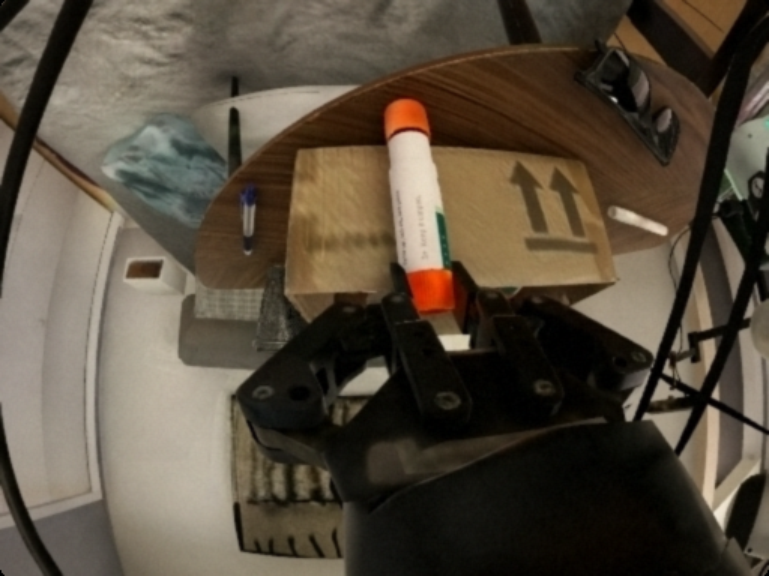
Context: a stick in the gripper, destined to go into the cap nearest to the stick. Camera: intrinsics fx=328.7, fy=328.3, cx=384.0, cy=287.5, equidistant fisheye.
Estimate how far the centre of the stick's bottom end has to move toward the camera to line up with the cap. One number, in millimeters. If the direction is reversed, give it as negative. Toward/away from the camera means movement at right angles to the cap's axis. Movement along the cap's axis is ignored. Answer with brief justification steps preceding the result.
Leading end at [408, 143], cap at [408, 141]
Gap along the axis ≈ 1.9 mm
Pushed straight in, it lands at [408, 141]
Its miss has a component of 0.2 px toward the camera
Scale that way ≈ 1.1 px/mm
Offset = 0.2 / 1.1 = 0.2 mm
Answer: -0.2
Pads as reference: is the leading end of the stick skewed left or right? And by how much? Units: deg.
2° left
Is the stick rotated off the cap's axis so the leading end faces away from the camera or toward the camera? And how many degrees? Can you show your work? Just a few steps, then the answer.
If it were straight, the stick would be seen about 49° from end-on
It's seen about 55° from end-on
Its tail end leans 55 - 49 = 6° away from the camera, so its leading end points toward the camera
Answer: 6° toward
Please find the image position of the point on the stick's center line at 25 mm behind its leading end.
[413, 179]
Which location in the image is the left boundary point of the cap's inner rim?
[388, 143]
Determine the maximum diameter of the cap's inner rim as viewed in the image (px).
41
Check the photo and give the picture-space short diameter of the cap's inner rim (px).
26
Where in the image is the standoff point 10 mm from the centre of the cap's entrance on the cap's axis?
[410, 153]
